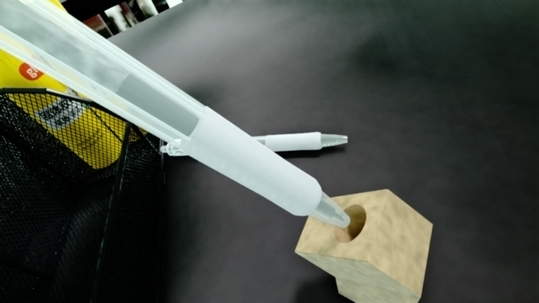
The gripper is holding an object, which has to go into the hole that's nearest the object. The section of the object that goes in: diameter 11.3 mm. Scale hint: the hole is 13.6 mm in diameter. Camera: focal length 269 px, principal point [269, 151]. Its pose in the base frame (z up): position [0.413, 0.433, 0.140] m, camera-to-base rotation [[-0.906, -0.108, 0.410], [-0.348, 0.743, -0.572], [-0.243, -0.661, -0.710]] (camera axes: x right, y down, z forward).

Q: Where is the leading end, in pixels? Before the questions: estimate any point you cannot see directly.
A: [344, 221]

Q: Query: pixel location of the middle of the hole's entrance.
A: [349, 223]

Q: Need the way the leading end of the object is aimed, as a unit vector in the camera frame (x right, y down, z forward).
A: [0.75, 0.50, 0.44]

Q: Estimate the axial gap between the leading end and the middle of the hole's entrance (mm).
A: 2 mm

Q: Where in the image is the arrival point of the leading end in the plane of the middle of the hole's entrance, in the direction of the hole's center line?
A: [349, 224]

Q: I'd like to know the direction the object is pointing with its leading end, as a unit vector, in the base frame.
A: [-0.55, -0.14, -0.82]

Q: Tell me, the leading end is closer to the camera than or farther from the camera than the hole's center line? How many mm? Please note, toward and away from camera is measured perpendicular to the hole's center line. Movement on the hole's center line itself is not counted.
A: Closer, 1 mm

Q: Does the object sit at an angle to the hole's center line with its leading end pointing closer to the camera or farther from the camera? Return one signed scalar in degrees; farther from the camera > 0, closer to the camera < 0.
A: 11

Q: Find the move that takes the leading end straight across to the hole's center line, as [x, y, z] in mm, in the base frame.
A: [0.2, -0.7, -0.2]

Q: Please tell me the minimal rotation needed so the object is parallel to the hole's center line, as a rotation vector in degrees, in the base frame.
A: [6, 8, -5]
